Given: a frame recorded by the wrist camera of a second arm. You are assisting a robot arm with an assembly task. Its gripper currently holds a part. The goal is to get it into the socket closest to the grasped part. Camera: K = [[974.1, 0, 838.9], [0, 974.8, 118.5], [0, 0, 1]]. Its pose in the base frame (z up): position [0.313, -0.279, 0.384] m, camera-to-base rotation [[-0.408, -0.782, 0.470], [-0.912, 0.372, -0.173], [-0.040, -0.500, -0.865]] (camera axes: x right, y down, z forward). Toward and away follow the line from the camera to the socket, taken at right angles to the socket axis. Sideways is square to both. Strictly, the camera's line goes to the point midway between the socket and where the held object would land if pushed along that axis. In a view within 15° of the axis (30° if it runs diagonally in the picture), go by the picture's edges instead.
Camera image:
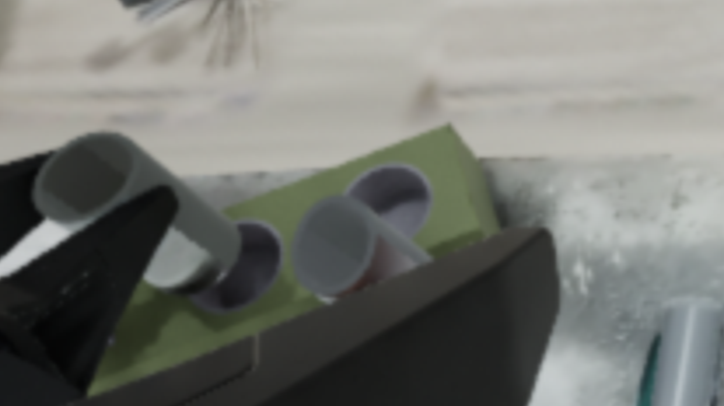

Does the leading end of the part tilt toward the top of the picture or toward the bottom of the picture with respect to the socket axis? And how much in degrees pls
Down, 2 degrees

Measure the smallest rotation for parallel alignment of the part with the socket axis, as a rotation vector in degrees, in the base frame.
[-2, -1, 0]

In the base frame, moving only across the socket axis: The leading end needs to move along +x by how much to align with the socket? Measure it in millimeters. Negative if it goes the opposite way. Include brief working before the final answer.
Move toward the bottom of the picture ≈ -4.0 mm, along [-0.60, 0.80, 0.00]
Move to the far side ≈ -8.3 mm, along [0.80, 0.60, 0.00]
x: -4.0 × -0.6 + -8.3 × 0.8 = -4.2 mm
Answer: -4.2

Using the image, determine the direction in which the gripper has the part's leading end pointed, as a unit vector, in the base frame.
[-0.02, 0.04, -1.00]

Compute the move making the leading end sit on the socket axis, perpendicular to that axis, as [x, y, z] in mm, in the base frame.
[-4.2, -8.1, 0.0]

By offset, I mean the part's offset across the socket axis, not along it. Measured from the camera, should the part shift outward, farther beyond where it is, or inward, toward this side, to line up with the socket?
Inward

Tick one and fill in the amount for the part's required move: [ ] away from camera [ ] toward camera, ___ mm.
Toward camera, 8.3 mm

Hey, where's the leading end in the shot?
[196, 254]

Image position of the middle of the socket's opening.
[234, 265]

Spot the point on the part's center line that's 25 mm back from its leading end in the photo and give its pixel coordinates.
[156, 225]

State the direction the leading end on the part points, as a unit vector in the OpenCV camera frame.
[0.01, 0.53, 0.85]

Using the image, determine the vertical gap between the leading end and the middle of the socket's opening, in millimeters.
10.4 mm

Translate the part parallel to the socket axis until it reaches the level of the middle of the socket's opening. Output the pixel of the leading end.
[212, 264]
